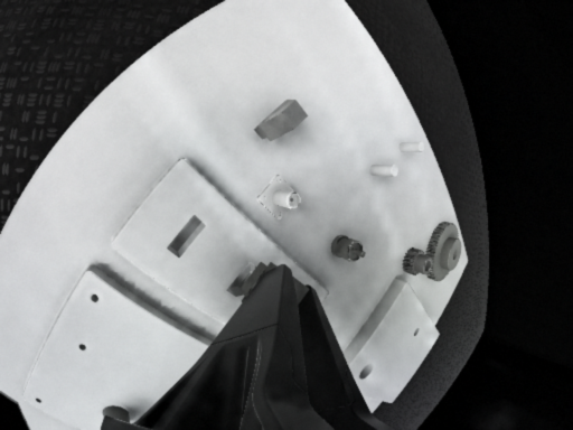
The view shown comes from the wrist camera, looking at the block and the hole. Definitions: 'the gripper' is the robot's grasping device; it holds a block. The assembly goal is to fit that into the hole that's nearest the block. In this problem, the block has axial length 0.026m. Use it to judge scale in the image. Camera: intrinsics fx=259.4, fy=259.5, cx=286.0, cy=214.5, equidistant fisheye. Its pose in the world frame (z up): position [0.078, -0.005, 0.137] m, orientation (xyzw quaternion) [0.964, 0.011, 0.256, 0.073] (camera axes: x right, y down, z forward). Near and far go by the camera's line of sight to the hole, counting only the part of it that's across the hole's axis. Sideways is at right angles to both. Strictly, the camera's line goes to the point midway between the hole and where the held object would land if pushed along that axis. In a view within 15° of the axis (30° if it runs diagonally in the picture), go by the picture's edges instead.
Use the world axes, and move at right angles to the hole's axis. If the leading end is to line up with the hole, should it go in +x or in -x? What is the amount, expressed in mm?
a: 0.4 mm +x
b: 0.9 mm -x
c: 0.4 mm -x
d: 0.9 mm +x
b

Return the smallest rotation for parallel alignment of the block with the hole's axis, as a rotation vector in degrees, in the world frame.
[1, 0, 0]

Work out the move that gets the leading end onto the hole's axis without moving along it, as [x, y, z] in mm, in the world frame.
[-0.9, -5.1, 0.0]

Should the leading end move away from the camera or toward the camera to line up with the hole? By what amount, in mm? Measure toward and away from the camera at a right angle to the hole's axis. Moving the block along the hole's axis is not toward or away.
Away, 3.1 mm

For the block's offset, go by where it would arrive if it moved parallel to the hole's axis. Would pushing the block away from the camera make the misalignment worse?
No

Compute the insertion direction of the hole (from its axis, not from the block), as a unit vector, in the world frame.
[0.00, 0.00, -1.00]

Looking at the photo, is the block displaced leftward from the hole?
No

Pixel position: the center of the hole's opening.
(245, 281)

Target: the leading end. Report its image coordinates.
(256, 280)

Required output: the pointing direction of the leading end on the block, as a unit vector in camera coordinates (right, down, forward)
[-0.50, -0.13, 0.86]

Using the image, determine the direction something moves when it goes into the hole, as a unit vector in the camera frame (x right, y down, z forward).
[-0.49, -0.15, 0.86]

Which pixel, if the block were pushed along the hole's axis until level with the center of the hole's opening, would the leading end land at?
(246, 271)
